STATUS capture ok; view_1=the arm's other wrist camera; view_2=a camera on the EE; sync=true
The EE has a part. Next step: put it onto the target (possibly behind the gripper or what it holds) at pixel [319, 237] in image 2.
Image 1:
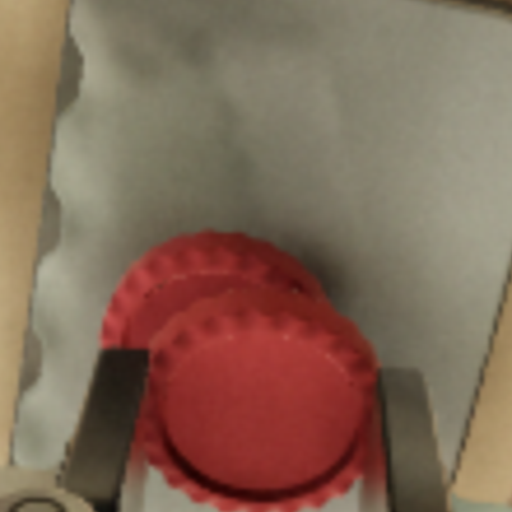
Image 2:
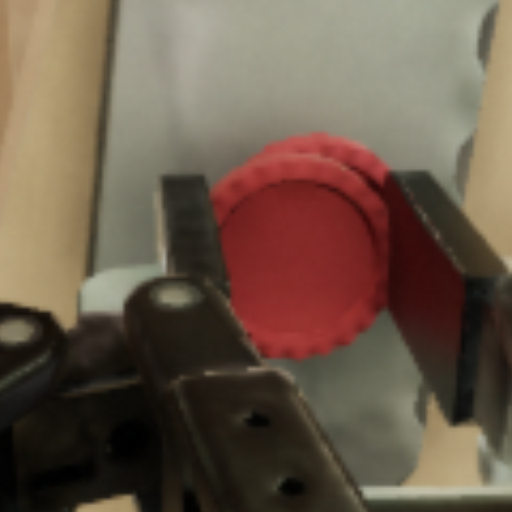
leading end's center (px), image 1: (261, 389)
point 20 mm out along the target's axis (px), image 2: (358, 287)

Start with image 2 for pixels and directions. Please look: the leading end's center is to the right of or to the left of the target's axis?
left

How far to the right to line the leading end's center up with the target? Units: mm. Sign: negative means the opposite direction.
+7
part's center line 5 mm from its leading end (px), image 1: (260, 414)
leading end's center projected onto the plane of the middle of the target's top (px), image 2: (279, 237)
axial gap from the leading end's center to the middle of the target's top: 5 mm
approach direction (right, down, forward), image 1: [0.11, -0.33, 0.94]
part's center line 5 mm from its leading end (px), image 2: (293, 259)
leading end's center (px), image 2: (288, 250)

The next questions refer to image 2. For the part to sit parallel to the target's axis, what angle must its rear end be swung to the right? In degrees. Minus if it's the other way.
+5

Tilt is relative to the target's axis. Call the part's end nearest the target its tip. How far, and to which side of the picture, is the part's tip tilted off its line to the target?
5° to the right
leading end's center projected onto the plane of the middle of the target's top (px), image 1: (265, 367)
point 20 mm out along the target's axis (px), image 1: (193, 445)
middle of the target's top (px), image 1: (216, 358)

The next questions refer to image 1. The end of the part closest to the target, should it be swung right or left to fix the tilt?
It should be swung right.
